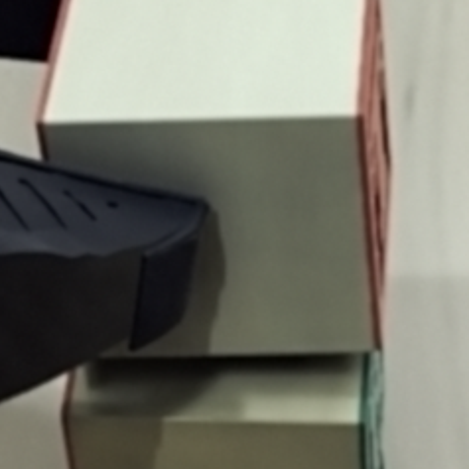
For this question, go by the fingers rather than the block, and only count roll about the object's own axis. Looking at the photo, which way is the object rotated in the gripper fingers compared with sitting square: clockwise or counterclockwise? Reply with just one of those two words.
clockwise
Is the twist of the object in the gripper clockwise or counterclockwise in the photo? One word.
clockwise
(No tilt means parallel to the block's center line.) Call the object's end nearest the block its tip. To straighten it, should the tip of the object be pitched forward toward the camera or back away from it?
The tip should be pitched back away from the camera.
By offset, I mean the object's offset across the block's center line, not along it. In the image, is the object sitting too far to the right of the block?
Yes
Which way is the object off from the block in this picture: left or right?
right
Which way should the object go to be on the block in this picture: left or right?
left
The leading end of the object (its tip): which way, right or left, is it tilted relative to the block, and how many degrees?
Right, 2°
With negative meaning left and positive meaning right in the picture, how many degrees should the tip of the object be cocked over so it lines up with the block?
-2°
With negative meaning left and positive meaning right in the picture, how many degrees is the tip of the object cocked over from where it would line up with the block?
2°
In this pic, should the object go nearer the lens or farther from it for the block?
Nearer
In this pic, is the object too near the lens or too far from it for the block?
Too far
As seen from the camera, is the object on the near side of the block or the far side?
far
